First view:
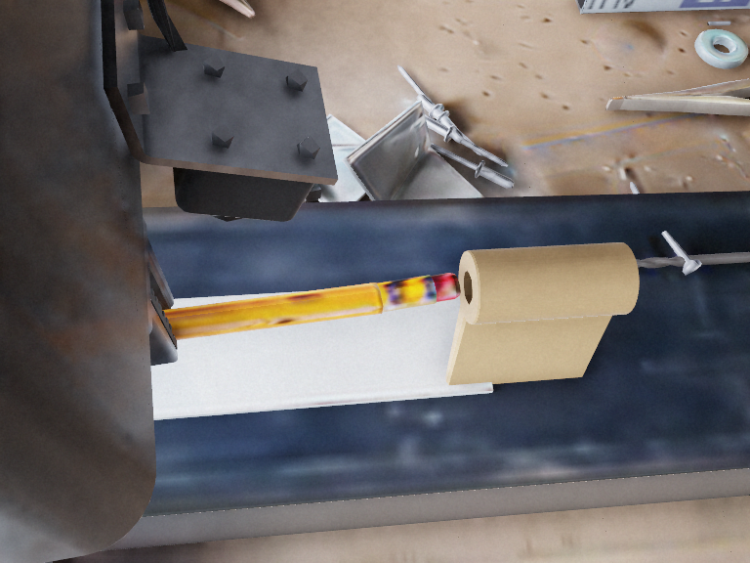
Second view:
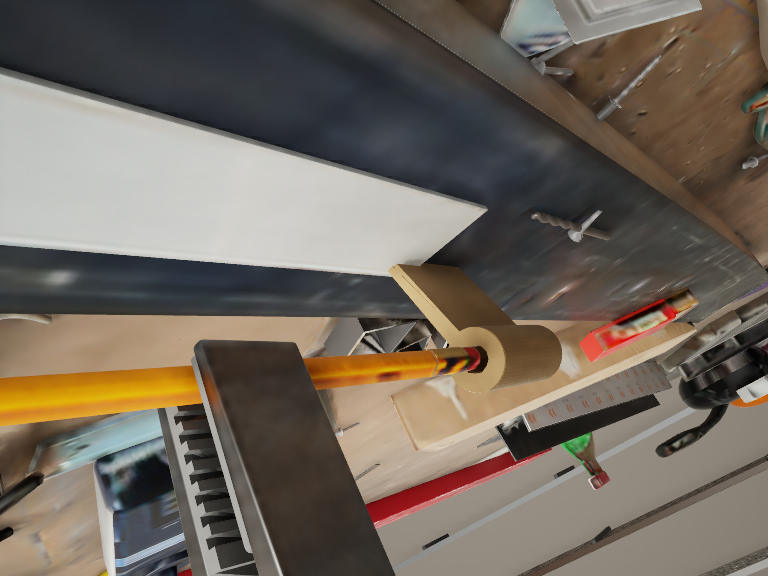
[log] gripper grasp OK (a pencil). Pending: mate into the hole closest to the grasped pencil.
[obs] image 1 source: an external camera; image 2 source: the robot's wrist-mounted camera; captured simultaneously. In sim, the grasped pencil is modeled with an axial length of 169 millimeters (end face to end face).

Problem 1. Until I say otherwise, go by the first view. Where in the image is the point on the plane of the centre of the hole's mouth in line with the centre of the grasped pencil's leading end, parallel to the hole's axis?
x=467, y=284
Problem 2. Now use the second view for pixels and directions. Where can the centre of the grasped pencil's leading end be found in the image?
x=472, y=358
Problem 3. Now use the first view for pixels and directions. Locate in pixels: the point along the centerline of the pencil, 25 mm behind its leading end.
x=370, y=297
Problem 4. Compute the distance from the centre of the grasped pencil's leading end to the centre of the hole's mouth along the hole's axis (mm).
2.8
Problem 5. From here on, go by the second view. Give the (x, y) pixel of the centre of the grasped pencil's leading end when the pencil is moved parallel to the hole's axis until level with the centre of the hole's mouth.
x=476, y=357
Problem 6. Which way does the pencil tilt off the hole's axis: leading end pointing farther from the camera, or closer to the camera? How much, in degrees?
5 degrees closer
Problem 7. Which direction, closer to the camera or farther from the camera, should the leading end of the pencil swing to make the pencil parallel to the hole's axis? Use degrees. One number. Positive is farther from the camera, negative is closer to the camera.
5
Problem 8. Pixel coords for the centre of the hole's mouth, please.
x=474, y=359
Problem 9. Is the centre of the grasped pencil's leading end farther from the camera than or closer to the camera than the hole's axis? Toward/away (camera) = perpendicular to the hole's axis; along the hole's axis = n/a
Closer
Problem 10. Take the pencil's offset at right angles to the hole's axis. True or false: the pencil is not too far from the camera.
True
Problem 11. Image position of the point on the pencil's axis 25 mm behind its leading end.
x=423, y=363
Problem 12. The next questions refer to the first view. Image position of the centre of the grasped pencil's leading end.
x=457, y=285
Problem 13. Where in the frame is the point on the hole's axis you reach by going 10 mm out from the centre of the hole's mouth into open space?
x=433, y=289
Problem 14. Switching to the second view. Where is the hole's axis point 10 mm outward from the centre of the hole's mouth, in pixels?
x=458, y=361
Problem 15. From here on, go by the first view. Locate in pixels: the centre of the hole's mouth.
x=468, y=287
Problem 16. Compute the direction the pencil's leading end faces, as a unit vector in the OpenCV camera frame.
[0.98, -0.14, 0.15]
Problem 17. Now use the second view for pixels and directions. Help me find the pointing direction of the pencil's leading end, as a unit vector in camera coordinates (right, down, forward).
[0.65, 0.03, 0.76]
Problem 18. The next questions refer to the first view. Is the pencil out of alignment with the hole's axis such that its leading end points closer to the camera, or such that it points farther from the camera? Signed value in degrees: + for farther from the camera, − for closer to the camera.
0
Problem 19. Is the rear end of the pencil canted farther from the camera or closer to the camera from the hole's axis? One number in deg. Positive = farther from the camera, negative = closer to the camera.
0
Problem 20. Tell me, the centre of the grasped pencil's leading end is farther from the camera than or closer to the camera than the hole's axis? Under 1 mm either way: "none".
none
